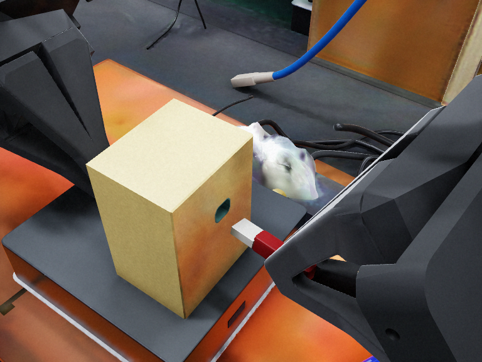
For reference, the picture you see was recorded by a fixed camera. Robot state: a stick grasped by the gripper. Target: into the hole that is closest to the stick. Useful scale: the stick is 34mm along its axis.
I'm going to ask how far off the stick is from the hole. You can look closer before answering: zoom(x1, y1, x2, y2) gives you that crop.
zoom(190, 160, 290, 260)
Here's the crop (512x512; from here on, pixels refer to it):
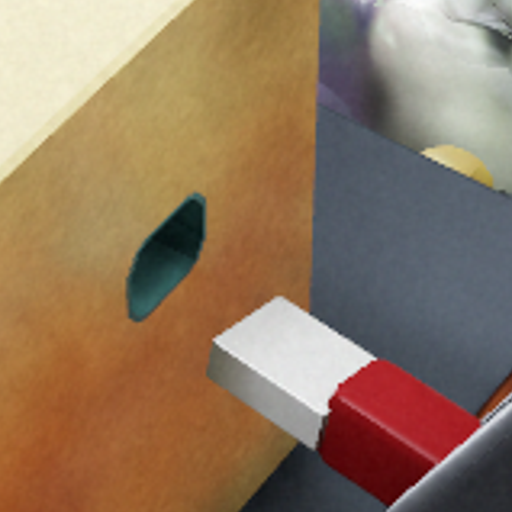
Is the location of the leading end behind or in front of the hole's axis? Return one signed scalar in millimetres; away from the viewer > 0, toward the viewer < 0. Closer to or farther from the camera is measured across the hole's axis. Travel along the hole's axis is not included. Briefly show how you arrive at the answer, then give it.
Leading end at (241, 334), hole at (167, 257)
Gap along the axis ≈ 6.9 mm
Pushed straight in, it lands at (165, 293)
Its miss has a component of 15.9 px away from the viewer
Scale that way ≈ 5.41 px/mm
Offset = 15.9 / 5.41 = 2.9 mm
Answer: 2.9
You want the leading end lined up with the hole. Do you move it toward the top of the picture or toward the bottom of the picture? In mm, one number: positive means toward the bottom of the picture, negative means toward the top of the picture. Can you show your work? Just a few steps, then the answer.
Leading end at (241, 334), hole at (167, 257)
Gap along the axis ≈ 6.9 mm
Pushed straight in, it lands at (165, 293)
Its miss has a component of 32.3 px toward the bottom of the picture
Scale that way ≈ 13.58 px/mm
Offset = 32.3 / 13.58 = 2.4 mm
Answer: -2.4
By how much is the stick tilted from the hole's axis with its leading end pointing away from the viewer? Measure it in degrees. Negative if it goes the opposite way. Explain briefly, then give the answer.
If it were straight, the stick would be seen about 69° from end-on
It's seen about 66° from end-on
Its back end leans 69 - 66 = 3° toward the viewer, so its leading end points away from the viewer
Answer: 3
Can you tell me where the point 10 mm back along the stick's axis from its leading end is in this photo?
(348, 405)
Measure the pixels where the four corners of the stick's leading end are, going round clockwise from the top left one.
(210, 339), (279, 293), (271, 330), (203, 376)
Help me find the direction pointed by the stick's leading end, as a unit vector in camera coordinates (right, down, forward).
[-0.76, -0.47, 0.45]
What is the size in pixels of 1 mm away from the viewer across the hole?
5.5
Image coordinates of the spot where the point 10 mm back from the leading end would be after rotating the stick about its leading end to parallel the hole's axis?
(355, 396)
